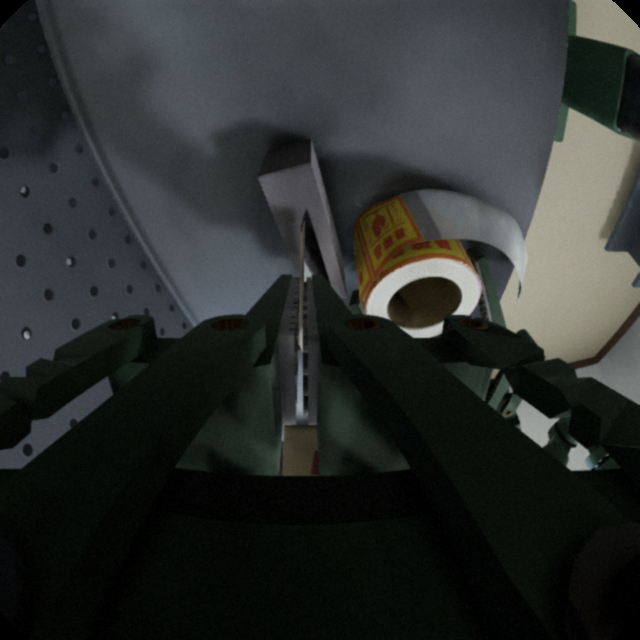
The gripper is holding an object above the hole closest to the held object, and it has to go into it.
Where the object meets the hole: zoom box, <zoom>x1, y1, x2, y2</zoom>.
<zoom>240, 170, 390, 320</zoom>
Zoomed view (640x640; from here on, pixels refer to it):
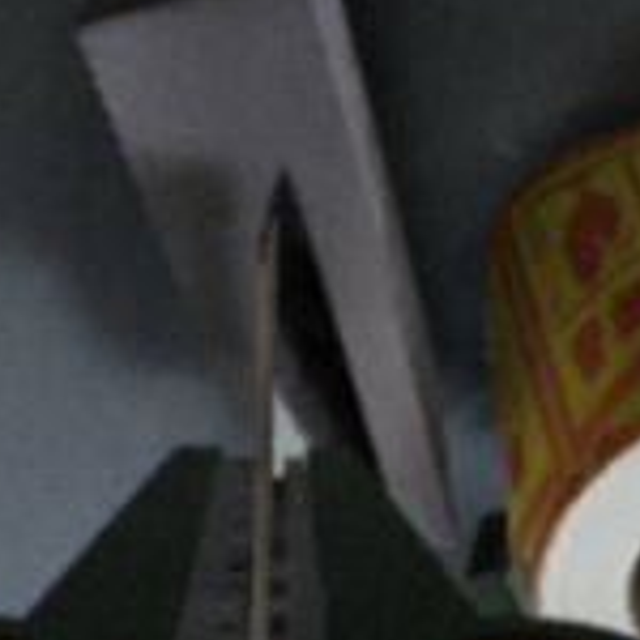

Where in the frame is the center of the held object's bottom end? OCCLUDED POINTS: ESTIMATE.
[304, 384]

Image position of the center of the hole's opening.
[307, 357]

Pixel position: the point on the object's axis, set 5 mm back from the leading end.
[305, 415]

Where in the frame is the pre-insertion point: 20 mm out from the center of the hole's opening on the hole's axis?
[307, 474]

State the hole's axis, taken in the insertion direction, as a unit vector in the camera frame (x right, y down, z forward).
[-0.02, -0.78, 0.63]

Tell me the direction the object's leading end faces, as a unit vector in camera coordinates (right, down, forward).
[-0.03, -0.84, 0.54]

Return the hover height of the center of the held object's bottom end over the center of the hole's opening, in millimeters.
2.9 mm

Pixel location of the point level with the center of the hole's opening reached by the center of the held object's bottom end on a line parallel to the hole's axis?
[304, 368]

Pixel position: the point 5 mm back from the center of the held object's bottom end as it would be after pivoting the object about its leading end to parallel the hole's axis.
[304, 412]

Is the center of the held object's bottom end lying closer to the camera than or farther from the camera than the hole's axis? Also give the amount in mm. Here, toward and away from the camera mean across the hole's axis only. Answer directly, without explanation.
farther, 1.6 mm

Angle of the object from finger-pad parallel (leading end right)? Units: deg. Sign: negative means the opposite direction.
0

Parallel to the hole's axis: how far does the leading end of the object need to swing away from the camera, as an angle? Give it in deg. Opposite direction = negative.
6

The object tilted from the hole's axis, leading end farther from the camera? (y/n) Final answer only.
no
